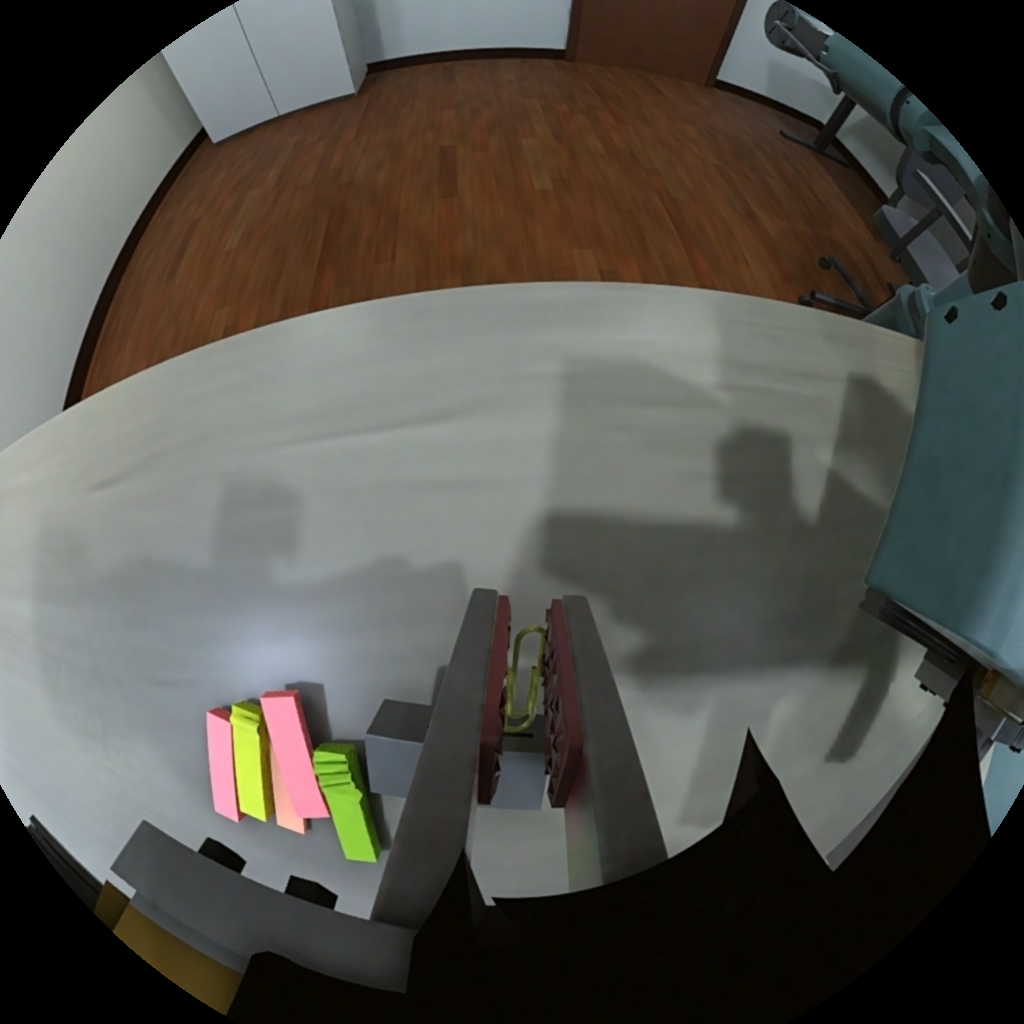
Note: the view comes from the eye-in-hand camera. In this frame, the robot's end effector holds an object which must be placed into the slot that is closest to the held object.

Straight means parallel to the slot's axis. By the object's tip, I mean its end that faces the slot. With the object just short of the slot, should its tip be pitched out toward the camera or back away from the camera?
Out toward the camera
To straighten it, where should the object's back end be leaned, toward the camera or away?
It should be leaned away from the camera.
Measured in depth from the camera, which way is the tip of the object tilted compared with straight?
Away from the camera
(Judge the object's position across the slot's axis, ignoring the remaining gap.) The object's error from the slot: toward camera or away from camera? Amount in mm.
Toward camera, 2 mm.
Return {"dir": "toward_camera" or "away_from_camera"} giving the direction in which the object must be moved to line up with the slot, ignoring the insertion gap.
{"dir": "away_from_camera"}
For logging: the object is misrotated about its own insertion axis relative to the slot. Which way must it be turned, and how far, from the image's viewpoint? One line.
clockwise 21.8 degrees
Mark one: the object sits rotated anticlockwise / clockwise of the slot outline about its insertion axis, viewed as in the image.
anticlockwise
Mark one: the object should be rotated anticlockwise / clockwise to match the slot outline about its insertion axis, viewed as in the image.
clockwise
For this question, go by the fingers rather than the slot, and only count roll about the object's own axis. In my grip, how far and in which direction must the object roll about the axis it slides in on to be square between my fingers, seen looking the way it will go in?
23.4° clockwise
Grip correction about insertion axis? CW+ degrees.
+23.4°
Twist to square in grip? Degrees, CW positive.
+23.4°
